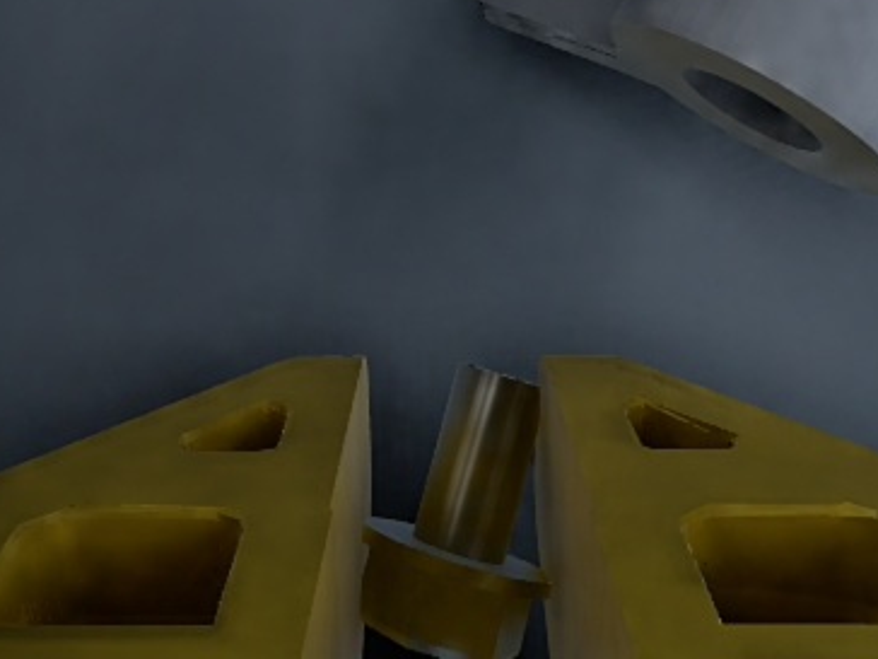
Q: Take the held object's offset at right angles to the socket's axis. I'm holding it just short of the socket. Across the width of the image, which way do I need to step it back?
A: To the right.
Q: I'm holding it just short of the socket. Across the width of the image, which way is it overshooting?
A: To the left.
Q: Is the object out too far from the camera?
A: Yes
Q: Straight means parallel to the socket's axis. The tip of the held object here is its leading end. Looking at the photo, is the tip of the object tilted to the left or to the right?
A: To the left.
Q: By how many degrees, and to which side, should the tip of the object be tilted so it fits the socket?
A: 16° to the right
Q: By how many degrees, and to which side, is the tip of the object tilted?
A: 16° to the left
